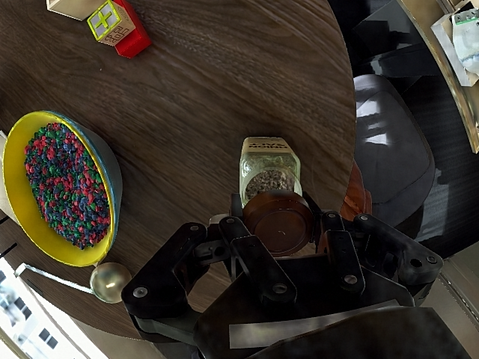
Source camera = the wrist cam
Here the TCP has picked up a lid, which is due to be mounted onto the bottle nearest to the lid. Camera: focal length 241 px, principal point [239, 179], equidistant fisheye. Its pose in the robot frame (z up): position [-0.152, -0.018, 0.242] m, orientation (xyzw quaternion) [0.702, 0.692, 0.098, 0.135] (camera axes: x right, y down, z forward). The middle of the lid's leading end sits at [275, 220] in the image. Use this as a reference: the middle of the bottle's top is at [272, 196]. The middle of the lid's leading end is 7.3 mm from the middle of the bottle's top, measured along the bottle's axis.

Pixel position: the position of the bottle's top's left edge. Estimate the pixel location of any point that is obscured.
[241, 201]
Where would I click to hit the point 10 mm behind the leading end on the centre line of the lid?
[278, 230]
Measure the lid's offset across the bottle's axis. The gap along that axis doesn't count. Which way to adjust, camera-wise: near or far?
Near.
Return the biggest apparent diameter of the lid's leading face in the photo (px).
71 px
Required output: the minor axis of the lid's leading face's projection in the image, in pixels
57 px
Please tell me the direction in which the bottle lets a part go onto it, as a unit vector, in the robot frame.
[0.00, 0.00, -1.00]
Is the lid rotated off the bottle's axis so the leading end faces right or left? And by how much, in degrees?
left, 4.1°
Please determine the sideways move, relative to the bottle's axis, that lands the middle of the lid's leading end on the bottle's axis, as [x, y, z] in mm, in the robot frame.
[-13.3, -2.1, 0.0]
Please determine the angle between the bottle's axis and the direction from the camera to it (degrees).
23.4°
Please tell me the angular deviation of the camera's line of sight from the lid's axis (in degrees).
37.6°
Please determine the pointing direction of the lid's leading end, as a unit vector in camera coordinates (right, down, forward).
[-0.05, -0.44, 0.90]
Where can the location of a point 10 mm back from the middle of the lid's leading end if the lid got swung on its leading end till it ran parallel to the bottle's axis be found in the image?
[277, 228]
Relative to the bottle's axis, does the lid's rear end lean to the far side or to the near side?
far side
